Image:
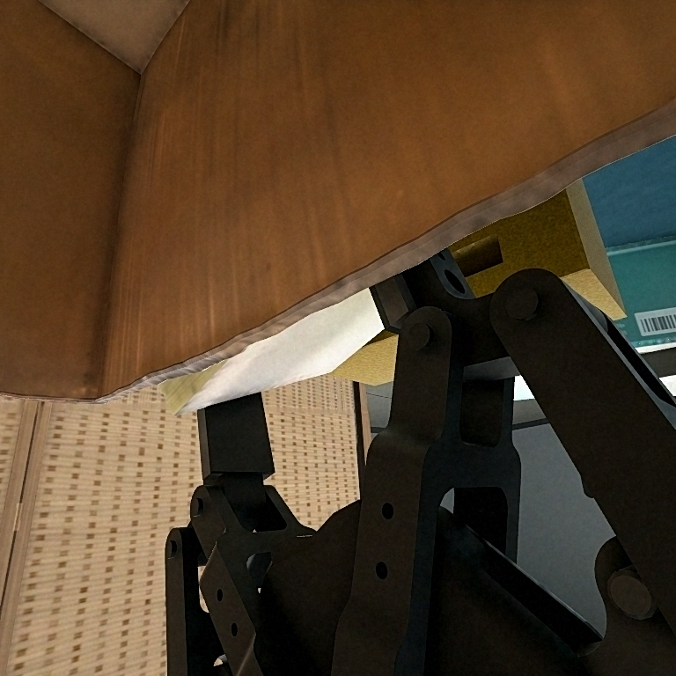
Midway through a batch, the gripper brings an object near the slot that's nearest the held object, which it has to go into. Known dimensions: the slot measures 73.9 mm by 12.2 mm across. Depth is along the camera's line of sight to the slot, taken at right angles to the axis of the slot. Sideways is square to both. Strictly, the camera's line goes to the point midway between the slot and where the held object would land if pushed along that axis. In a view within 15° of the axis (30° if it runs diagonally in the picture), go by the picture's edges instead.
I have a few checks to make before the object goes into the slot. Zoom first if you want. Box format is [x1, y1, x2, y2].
[260, 110, 640, 490]
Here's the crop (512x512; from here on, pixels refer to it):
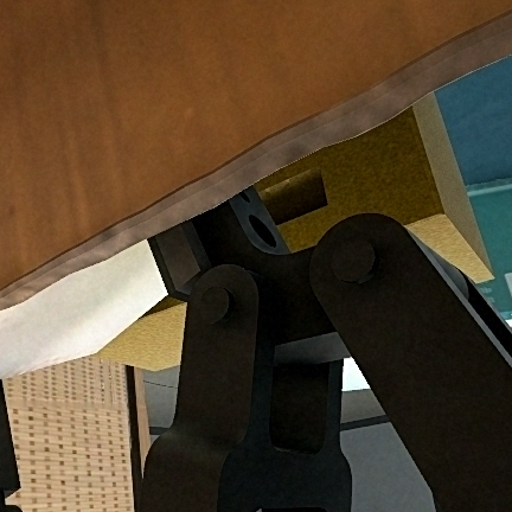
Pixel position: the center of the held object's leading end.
(162, 275)
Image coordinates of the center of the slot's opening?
(204, 235)
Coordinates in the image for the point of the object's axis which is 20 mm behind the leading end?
(124, 279)
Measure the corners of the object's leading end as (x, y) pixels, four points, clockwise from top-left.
(79, 325), (244, 180), (268, 212), (95, 353)
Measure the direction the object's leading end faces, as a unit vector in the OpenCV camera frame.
[0.59, -0.09, 0.80]
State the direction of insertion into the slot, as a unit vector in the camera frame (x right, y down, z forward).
[0.67, 0.22, 0.71]
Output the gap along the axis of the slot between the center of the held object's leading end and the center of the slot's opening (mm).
7.3 mm
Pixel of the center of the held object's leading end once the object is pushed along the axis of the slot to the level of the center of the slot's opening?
(177, 281)
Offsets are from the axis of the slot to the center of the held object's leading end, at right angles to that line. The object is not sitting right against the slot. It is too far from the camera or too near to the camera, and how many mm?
Too far from the camera, by 1.3 mm.
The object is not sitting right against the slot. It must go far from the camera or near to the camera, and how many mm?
Near to the camera, by 1.3 mm.
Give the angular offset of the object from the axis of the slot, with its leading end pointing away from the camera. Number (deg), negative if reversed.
+15
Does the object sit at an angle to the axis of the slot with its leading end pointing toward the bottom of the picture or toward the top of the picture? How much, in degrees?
up, 13 deg
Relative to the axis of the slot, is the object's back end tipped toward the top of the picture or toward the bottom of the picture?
down
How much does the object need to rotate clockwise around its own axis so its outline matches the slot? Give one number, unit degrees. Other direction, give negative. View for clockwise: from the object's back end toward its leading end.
+18
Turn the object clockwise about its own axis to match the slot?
yes
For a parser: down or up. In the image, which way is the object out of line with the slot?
down
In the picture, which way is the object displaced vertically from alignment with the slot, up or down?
Down
